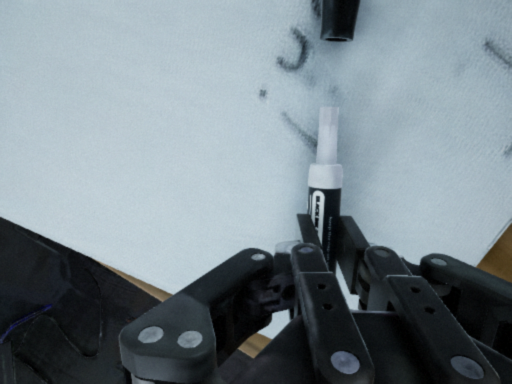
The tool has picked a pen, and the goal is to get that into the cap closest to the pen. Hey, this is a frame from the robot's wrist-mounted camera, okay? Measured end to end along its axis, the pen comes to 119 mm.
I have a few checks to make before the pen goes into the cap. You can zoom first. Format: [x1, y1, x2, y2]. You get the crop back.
[240, 0, 430, 190]
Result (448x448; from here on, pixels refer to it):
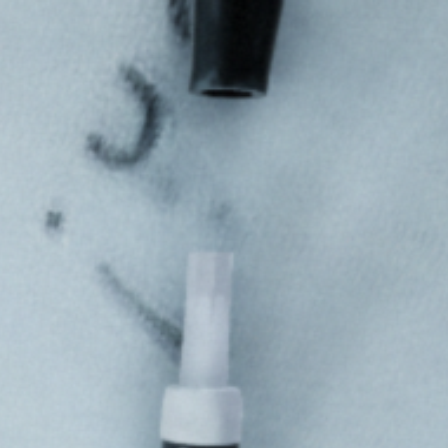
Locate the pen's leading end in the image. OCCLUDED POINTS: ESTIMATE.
(210, 253)
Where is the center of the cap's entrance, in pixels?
(226, 93)
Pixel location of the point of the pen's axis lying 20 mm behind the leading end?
(205, 351)
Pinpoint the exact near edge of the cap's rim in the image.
(227, 89)
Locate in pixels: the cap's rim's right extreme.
(253, 94)
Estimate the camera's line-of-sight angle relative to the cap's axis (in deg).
82
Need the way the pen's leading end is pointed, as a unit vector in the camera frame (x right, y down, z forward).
[0.02, -0.98, -0.18]
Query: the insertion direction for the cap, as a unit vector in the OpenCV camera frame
[0.07, -0.95, -0.30]
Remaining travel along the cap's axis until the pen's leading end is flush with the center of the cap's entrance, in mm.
30.3 mm
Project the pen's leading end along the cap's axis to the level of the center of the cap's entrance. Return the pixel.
(232, 91)
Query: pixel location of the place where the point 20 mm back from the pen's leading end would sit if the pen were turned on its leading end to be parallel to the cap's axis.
(198, 350)
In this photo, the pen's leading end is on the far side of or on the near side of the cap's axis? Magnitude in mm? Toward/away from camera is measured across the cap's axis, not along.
Unclear from this view: probably between 13.0 mm to the near side and 0.0 mm. A closer look or another angle would help.
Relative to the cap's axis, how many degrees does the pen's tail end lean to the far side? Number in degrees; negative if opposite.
-6
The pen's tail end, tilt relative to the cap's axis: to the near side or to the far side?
Near side
